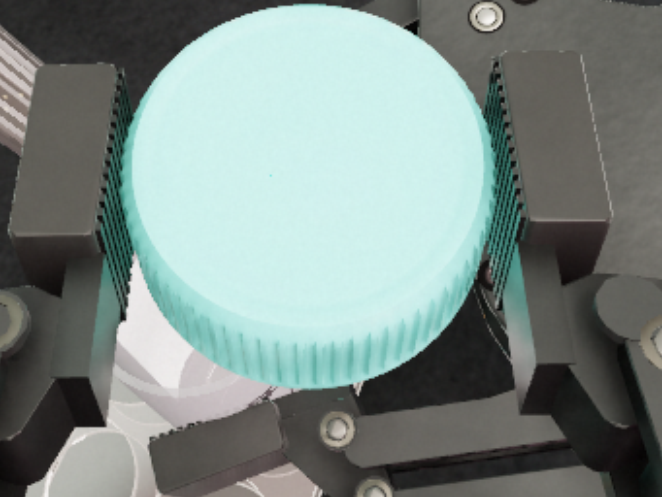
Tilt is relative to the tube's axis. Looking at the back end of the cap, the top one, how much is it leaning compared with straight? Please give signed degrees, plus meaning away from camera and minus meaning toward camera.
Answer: +3°

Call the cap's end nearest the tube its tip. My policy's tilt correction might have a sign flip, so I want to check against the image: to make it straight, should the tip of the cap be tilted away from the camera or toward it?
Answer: The tip should be tilted away from the camera.

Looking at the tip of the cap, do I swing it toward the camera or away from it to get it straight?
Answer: Away

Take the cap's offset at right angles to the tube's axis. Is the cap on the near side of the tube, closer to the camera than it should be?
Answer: Yes

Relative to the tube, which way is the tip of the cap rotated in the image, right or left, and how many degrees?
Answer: Left, 2 degrees

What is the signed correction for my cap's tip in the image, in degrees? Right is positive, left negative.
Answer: 2°

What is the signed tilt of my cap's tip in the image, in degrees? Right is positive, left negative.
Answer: -2°

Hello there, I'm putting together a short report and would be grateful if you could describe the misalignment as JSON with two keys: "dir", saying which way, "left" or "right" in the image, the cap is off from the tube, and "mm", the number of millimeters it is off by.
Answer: {"dir": "right", "mm": 15}
